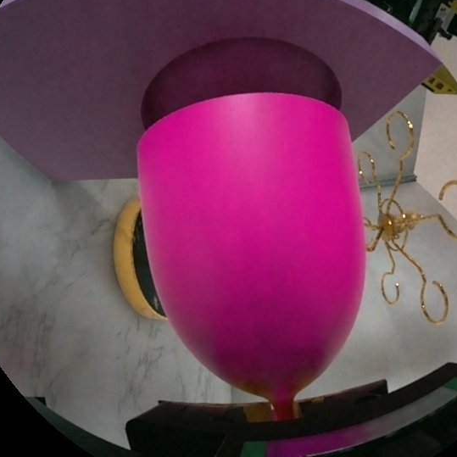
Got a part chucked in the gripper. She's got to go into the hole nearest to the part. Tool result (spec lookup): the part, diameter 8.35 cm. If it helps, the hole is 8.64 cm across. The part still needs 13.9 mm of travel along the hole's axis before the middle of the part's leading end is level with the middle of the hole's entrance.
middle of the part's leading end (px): (244, 151)
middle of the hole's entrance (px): (243, 122)
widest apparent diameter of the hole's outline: 202 px
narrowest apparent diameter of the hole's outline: 127 px
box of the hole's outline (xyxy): [141, 36, 341, 165]
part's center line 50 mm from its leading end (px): (261, 276)
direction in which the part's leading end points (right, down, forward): [-0.14, -0.98, 0.17]
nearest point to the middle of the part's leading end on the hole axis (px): (246, 150)
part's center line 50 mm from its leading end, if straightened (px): (259, 280)

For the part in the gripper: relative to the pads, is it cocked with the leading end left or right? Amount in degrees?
0°

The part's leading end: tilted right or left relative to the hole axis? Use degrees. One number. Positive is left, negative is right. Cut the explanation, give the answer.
1

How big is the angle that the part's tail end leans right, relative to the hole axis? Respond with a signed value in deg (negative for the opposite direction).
1

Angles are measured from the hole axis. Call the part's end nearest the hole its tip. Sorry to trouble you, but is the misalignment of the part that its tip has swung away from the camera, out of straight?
No

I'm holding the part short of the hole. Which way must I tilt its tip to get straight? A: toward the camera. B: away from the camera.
B
